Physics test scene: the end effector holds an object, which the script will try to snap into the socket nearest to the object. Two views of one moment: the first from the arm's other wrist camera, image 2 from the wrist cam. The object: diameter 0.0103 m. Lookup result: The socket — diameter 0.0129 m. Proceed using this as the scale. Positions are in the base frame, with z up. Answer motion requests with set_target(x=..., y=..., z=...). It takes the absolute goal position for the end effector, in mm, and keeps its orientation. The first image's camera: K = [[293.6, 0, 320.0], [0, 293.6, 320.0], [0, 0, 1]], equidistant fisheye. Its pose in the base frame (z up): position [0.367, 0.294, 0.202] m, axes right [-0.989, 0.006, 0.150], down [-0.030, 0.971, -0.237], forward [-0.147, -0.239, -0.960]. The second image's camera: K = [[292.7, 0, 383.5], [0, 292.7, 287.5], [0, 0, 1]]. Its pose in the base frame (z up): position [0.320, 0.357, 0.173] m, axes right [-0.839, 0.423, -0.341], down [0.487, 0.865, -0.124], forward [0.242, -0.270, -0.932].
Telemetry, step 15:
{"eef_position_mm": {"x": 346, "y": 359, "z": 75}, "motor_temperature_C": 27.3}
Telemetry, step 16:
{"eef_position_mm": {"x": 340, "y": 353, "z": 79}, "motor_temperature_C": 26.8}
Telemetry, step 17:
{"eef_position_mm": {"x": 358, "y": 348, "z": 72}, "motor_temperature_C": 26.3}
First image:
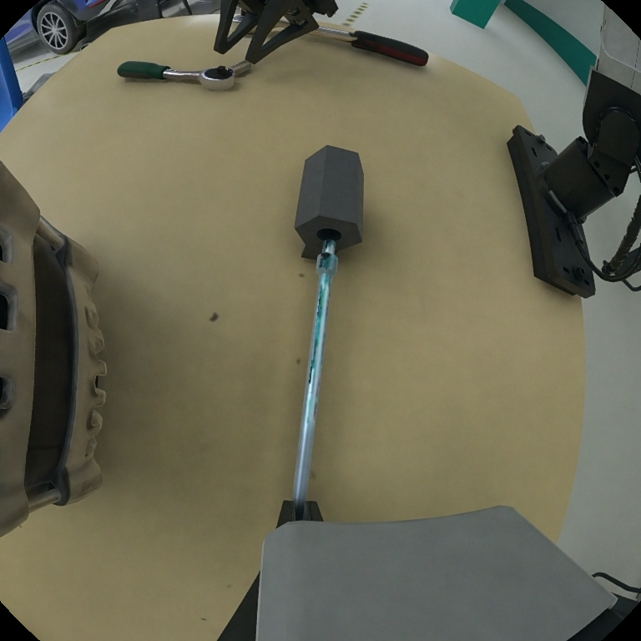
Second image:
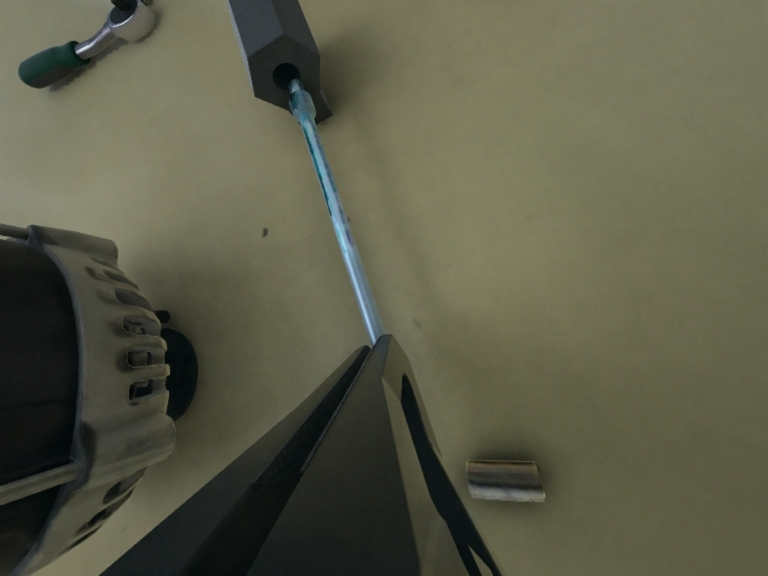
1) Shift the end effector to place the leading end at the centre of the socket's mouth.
set_target(x=359, y=347, z=76)

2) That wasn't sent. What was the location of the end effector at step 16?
{"x": 340, "y": 353, "z": 79}

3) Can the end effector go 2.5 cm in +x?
set_target(x=383, y=348, z=72)
